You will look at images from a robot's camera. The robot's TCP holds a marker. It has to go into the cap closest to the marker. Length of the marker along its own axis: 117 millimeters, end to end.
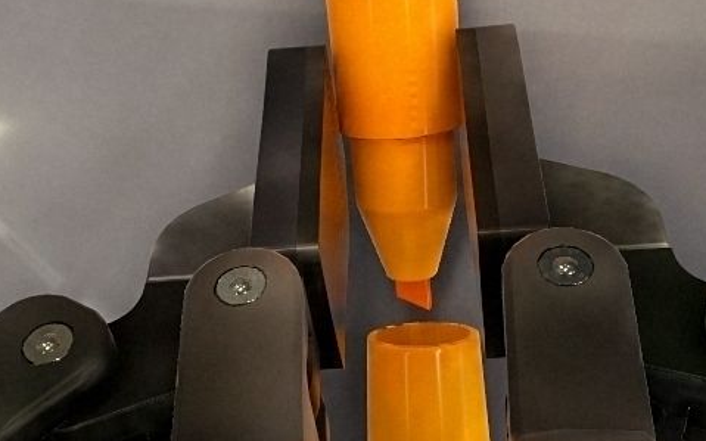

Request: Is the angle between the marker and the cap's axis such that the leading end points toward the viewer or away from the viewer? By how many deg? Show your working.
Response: If it were straight, the marker would be seen about 78° from end-on
It's seen about 69° from end-on
Its rear end leans 78 - 69 = 9° toward the viewer, so its leading end points away from the viewer
So: away, 9 deg
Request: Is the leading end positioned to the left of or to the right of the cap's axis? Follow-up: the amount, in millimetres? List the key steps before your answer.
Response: Leading end at (418, 307), cap at (422, 334)
Gap along the axis ≈ 4.2 mm
Pushed straight in, it lands at (420, 337)
Its miss has a component of 2.6 px to the left
Scale that way ≈ 7.07 px/mm
Offset = 2.6 / 7.07 = 0.4 mm
So: left, 0.4 mm
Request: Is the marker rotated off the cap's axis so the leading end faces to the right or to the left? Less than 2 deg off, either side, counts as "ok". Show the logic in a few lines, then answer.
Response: Leading end at (418, 307)
30 mm back along its center line: (403, 98)
If it were straight, that would be at (407, 94)
The difference has a component of 4.1 px to the left
At about 7.37 px/mm, that's 4.1 / 7.37 = 0.6 mm
Its rear end leans asin(0.6 / 30) = 1° that way, so its leading end points to the right
So: ok
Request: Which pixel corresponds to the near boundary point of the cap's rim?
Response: (423, 345)
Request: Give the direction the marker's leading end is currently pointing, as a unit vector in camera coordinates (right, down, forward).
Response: [0.10, 0.96, 0.25]
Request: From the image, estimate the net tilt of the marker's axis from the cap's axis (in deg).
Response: 9 deg
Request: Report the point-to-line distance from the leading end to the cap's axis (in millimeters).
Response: 2.0 mm
